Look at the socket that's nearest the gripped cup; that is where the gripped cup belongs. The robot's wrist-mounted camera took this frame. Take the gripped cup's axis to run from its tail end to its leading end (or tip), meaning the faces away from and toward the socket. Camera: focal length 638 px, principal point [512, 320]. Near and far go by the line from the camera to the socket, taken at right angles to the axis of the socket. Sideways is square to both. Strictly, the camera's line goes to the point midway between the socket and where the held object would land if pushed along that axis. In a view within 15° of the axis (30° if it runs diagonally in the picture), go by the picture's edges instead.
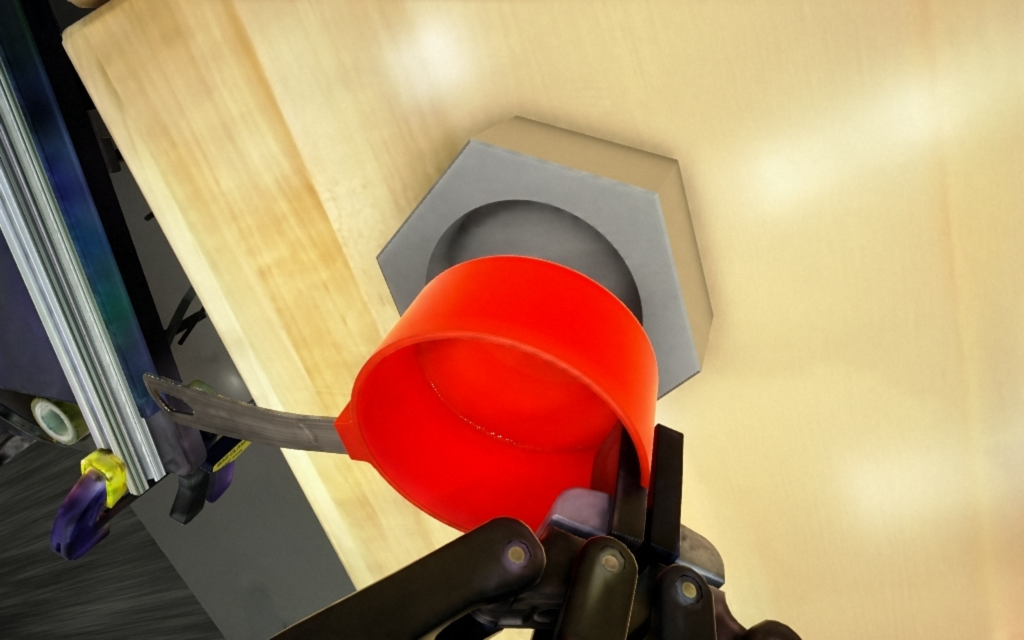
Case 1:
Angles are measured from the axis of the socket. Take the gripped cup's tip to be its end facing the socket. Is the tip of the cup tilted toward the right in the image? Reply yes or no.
no
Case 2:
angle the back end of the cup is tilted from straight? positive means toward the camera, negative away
-6°
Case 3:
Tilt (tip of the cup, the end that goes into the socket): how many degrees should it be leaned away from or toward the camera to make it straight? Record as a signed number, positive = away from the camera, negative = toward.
6°
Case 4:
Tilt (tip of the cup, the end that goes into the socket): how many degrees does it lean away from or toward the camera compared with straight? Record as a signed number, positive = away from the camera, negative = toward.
-6°
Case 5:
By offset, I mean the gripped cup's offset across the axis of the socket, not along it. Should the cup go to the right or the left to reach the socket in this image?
The left
